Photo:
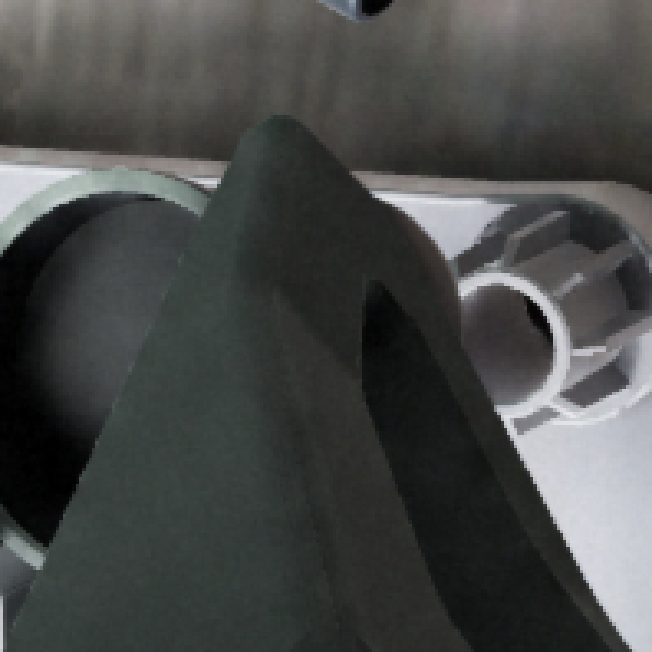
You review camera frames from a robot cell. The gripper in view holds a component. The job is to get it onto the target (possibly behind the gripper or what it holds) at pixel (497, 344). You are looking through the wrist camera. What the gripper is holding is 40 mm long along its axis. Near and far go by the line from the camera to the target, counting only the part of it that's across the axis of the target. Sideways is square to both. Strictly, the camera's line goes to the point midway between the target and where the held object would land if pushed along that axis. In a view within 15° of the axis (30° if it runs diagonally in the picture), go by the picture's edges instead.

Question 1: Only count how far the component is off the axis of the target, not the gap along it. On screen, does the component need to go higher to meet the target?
No

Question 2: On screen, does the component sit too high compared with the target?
Yes

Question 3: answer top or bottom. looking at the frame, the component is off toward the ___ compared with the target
top

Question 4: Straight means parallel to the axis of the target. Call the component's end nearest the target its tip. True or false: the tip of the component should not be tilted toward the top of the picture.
False

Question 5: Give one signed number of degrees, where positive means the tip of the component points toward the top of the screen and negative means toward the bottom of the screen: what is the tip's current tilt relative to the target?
-5
